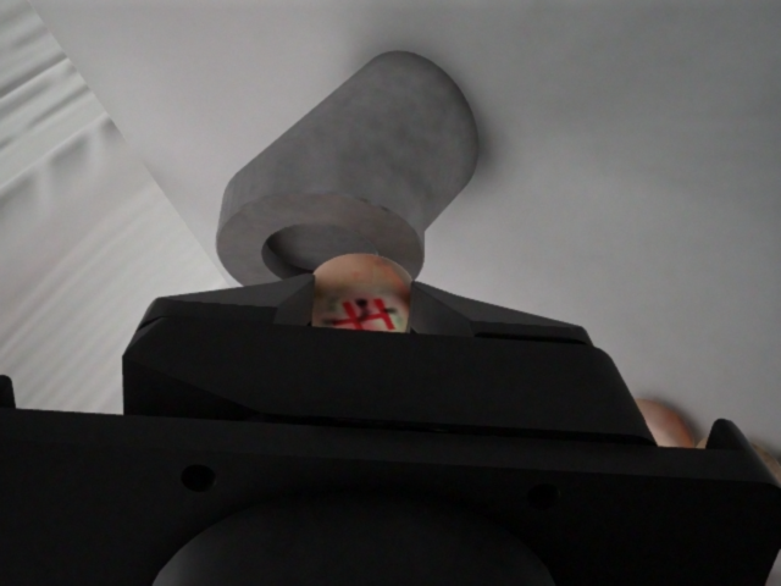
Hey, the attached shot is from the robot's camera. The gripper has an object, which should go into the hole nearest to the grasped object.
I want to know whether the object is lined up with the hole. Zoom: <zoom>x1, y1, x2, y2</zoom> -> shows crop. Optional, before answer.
<zoom>180, 140, 520, 480</zoom>
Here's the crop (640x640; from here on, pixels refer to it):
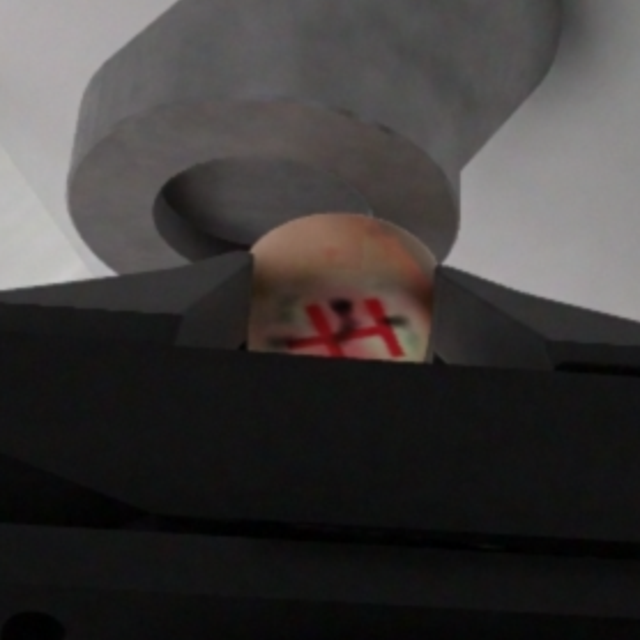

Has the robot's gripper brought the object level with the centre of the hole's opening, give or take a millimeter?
No
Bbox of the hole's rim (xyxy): [153, 155, 374, 281]
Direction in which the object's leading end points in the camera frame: [0.01, -0.77, 0.63]
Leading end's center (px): (342,273)
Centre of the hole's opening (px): (264,222)

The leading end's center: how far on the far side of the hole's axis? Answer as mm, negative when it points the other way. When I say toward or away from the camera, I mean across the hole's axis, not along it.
-6

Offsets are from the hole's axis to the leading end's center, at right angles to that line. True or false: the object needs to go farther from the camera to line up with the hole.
True

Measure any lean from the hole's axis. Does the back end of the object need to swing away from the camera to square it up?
Yes

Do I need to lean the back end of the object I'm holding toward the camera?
No.
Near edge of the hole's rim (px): (265,156)
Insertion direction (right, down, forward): [0.02, -0.85, 0.53]
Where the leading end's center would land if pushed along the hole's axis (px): (345,202)
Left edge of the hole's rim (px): (152,215)
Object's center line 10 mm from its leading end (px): (339,333)
